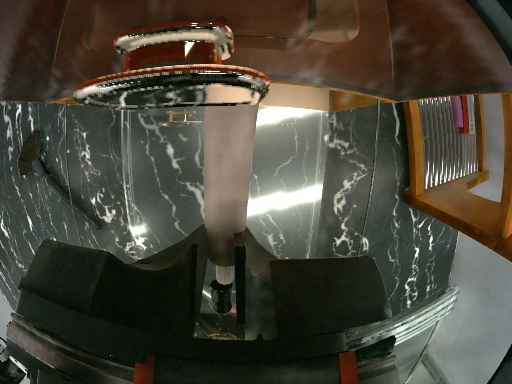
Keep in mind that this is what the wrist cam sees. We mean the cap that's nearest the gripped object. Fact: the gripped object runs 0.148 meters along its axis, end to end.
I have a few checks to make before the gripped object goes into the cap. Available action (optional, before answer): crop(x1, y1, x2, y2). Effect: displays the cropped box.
crop(170, 210, 270, 310)
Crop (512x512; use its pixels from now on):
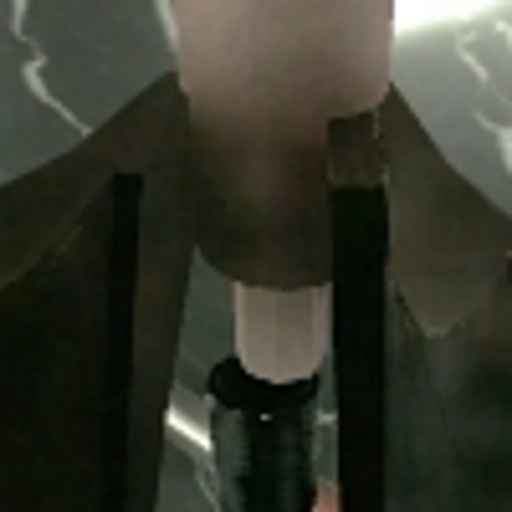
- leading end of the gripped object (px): (280, 351)
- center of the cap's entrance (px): (263, 380)
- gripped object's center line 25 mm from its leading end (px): (280, 223)
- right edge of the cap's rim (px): (311, 381)
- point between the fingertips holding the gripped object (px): (285, 51)
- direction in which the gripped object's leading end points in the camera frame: [-0.08, 0.91, 0.40]
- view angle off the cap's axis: 53°
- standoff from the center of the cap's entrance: 8 mm
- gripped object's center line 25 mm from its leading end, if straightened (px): (281, 204)
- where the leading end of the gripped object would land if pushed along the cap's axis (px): (281, 393)
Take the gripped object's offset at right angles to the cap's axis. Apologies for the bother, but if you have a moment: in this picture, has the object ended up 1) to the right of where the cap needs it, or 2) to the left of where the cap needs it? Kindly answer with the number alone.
1
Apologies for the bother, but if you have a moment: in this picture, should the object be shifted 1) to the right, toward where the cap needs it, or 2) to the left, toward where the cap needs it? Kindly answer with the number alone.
2
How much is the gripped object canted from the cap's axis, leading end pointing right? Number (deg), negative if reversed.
0
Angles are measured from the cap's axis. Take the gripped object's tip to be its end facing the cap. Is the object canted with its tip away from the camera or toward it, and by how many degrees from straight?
Tip away from the camera, 10°
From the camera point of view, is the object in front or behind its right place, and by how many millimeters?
In front, 3 mm
